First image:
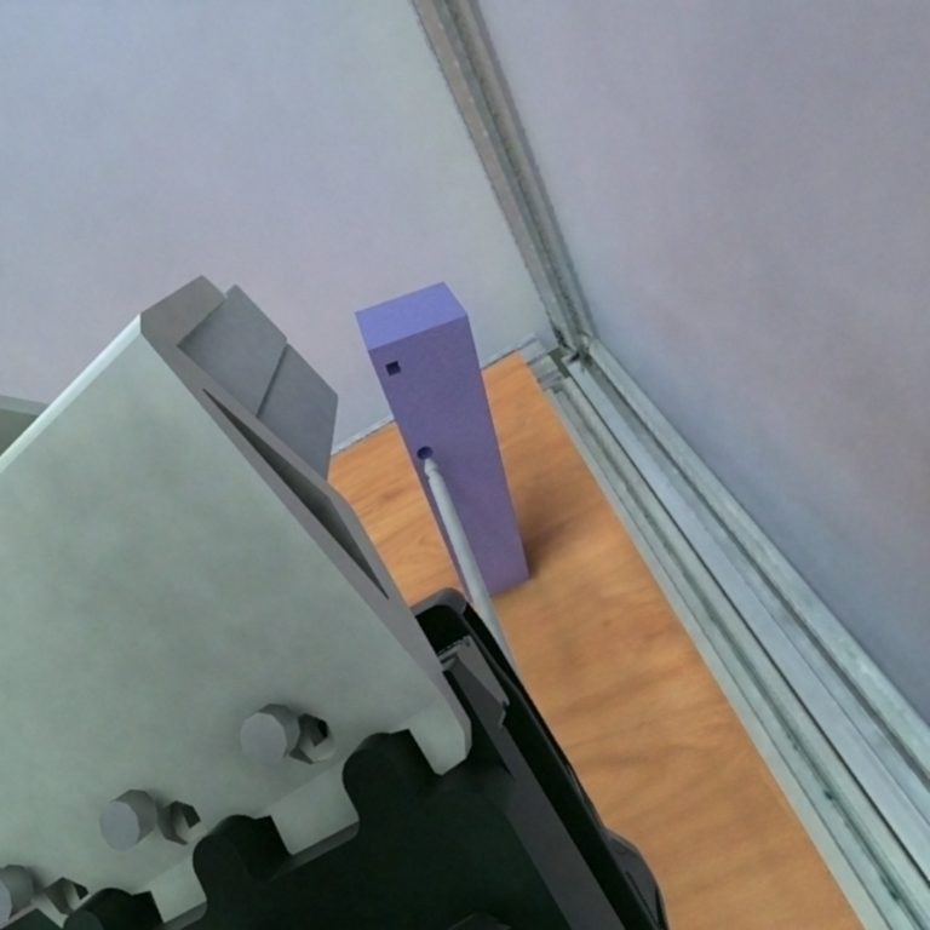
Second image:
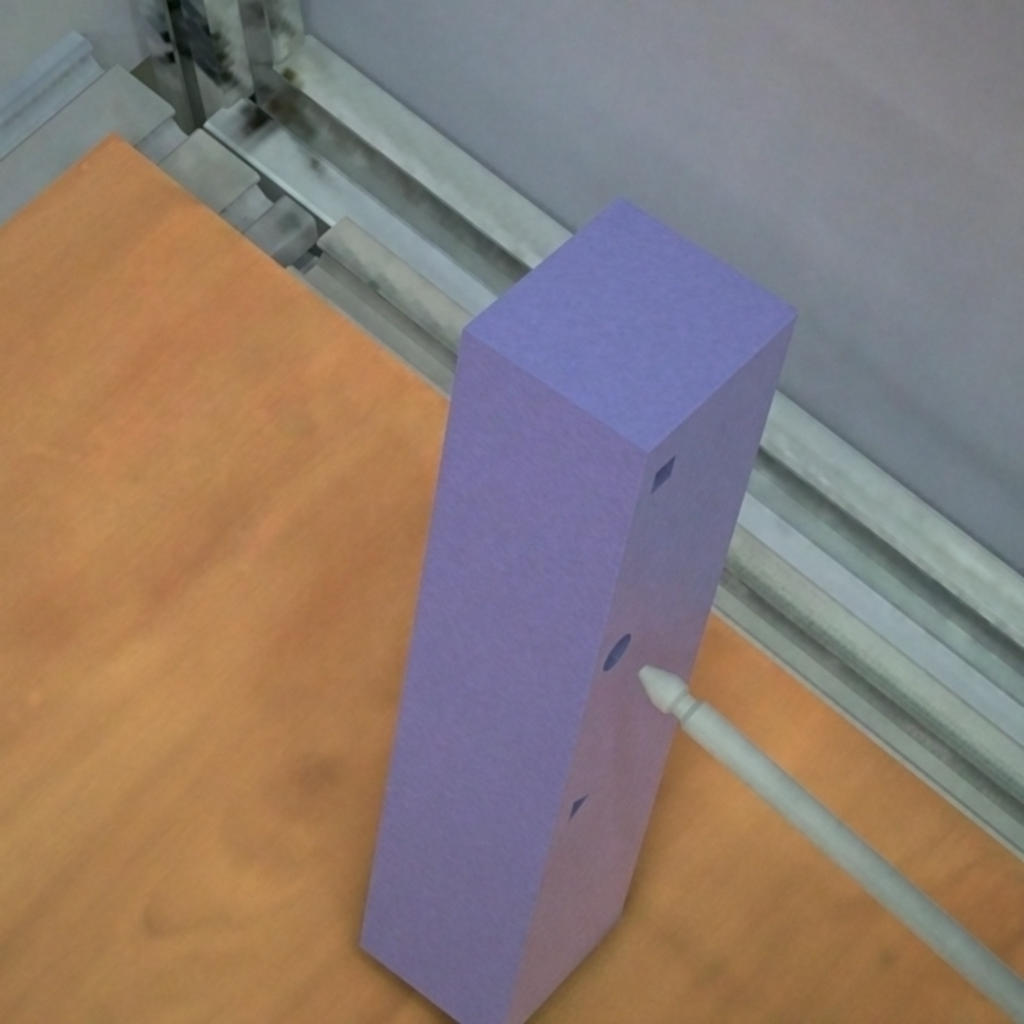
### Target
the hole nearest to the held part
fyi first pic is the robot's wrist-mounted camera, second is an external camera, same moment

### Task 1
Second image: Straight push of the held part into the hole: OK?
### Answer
Not yet. Tilt the held part's back end 6° toward the top of the picture and 9° toward the viewer, pivoting on its leading end. Then slide it straight in.
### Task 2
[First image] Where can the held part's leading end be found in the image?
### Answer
[427, 459]
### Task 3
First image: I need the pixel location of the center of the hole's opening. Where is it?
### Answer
[424, 453]
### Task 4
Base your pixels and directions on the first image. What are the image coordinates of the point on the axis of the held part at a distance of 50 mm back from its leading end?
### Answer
[464, 554]
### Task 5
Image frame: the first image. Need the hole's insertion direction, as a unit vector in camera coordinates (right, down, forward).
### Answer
[-0.29, -0.61, 0.73]
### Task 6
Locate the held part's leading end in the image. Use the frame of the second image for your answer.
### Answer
[641, 668]
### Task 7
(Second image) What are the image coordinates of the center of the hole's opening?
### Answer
[617, 652]
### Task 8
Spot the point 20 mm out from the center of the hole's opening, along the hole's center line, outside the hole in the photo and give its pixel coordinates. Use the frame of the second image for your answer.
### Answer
[714, 720]
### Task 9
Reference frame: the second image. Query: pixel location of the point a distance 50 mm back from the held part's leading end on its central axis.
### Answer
[872, 871]
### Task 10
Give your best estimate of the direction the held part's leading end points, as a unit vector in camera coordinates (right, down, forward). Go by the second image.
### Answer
[-0.74, -0.65, 0.16]
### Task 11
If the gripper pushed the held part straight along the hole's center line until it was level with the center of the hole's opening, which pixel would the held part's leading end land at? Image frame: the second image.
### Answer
[617, 652]
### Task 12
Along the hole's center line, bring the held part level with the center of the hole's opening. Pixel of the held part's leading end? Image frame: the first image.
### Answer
[425, 453]
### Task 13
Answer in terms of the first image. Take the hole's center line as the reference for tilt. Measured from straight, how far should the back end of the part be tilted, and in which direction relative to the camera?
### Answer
11°, toward the camera
